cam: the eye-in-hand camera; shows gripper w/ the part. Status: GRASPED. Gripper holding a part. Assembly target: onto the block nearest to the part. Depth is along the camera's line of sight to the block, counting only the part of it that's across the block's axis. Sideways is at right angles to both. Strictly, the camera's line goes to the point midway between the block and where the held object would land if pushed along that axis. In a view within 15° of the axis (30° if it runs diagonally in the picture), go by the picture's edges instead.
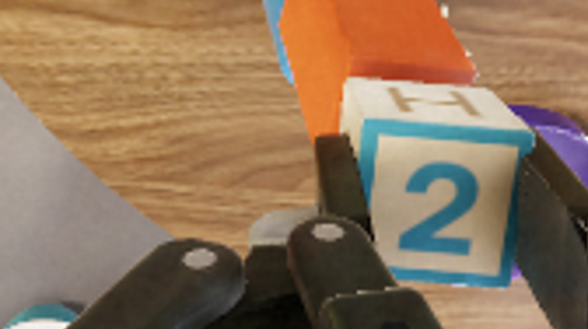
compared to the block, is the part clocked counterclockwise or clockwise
counterclockwise
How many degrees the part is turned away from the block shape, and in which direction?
7° counterclockwise
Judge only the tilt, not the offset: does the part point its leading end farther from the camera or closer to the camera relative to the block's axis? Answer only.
farther
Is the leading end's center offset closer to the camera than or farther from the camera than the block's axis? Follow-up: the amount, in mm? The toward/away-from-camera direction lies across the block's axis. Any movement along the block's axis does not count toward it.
farther, 0.6 mm
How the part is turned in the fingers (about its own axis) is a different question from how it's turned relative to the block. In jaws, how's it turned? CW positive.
+7°
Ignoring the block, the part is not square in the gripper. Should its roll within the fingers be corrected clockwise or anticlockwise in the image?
Anticlockwise
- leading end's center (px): (408, 151)
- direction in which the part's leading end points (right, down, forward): [0.02, -0.23, 0.97]
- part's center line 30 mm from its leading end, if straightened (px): (453, 256)
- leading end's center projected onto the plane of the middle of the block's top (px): (395, 120)
